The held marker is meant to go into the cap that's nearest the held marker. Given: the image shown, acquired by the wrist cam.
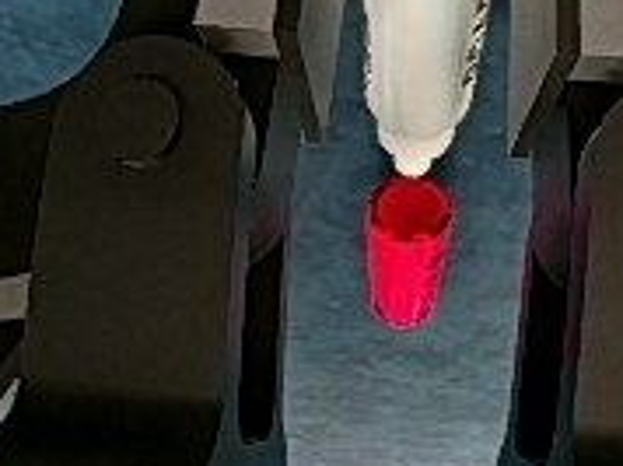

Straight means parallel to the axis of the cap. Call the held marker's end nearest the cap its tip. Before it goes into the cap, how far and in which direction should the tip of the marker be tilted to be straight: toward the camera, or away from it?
14° toward the camera
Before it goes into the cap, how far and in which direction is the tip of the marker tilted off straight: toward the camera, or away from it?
14° away from the camera
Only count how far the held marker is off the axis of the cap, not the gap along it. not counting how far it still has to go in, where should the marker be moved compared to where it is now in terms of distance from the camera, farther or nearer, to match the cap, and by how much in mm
farther, 3 mm
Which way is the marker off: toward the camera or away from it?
Toward the camera, 3 mm.
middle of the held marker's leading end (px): (411, 176)
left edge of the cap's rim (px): (377, 205)
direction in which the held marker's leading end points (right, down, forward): [-0.03, 0.48, 0.87]
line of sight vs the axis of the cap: 35°
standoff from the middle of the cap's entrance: 14 mm
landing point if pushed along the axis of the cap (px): (407, 219)
